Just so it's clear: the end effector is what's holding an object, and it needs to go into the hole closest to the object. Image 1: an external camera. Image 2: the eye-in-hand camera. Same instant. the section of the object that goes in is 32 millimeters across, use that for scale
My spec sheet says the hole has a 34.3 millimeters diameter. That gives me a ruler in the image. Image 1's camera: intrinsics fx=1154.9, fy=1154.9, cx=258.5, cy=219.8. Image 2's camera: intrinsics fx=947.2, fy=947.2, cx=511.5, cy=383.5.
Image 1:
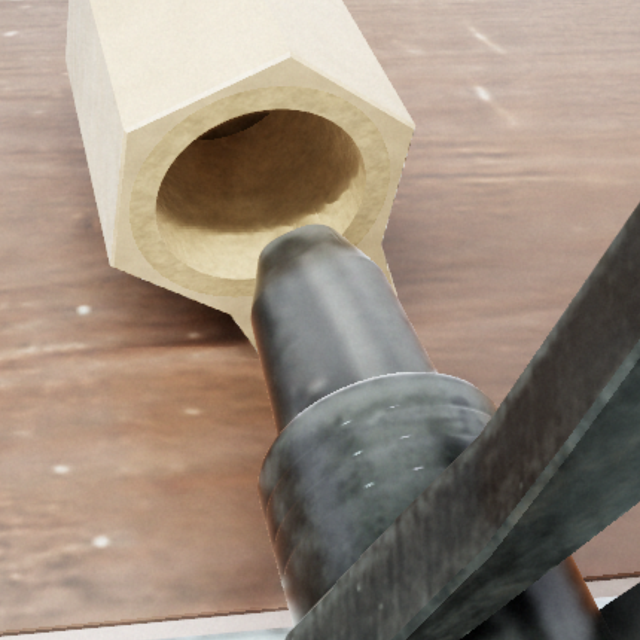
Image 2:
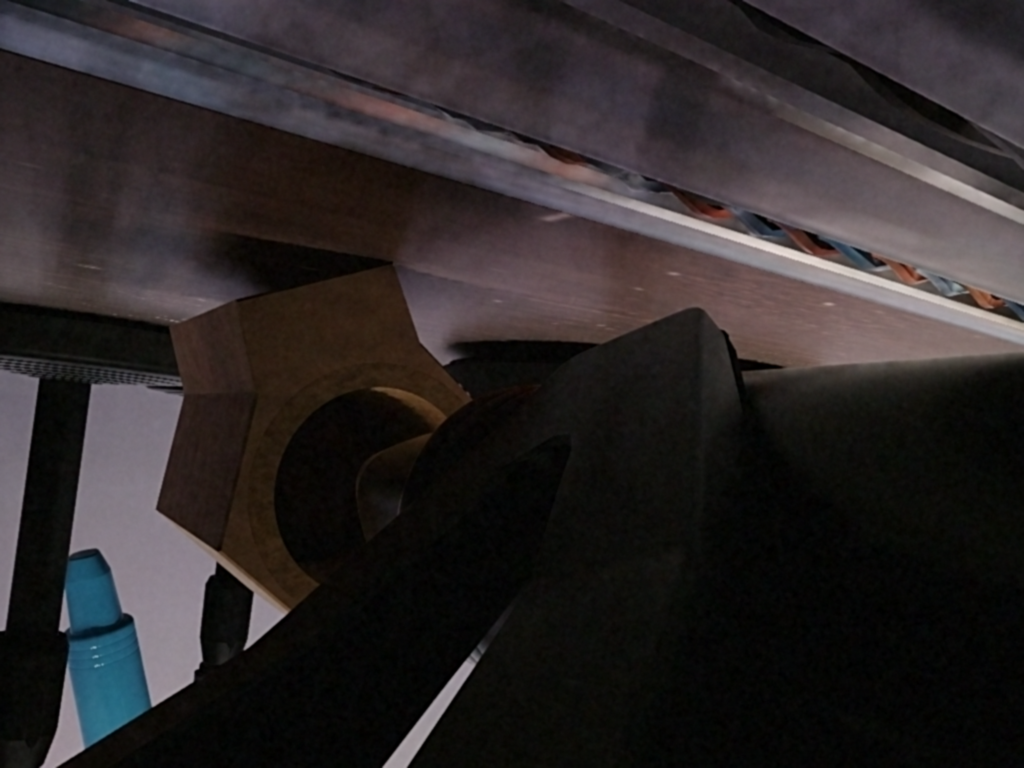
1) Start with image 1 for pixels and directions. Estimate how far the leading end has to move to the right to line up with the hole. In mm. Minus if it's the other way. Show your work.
Leading end at (305, 264), hole at (262, 198)
Gap along the axis ≈ 16.2 mm
Pushed straight in, it lands at (278, 196)
Its miss has a component of 15.5 px to the right
Scale that way ≈ 6.31 px/mm
Offset = 15.5 / 6.31 = 2.5 mm
Answer: -2.5
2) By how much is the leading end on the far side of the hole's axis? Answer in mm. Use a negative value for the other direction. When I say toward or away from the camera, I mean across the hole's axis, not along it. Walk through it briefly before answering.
Image 1: leading end at (305, 264), hole at (262, 198)
Image 2: leading end at (401, 501), hole at (379, 492)
Let g be the gap along the axis, d the offset away from image 1's camera, and s the offset to the right in image 1
s ≈ 2.5 mm
In image 1 it looks 11.3 mm out along the axis: 0.67 g + 0.75 d - 0.01 s = 11.3
In image 2 it looks 0.5 mm across the axis (down is positive): -0.88 d + 0.47 s = 0.5
Solving: g = 16.0 mm, d = 0.8 mm
Answer: +0.8
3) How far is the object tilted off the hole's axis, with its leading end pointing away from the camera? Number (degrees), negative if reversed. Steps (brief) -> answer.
If it were straight, the object would be seen about 46° from end-on
It's seen about 46° from end-on
Its back end leans 46 - 46 = 0°
Answer: 0
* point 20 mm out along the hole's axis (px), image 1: (295, 284)
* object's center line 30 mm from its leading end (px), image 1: (365, 420)
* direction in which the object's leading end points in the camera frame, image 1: [-0.23, -0.65, 0.73]
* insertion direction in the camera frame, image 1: [-0.24, -0.64, 0.73]
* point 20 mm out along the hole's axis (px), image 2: (428, 504)
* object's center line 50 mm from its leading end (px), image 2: (593, 541)
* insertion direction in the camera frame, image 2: [-0.48, 0.01, 0.88]
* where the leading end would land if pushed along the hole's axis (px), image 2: (364, 492)
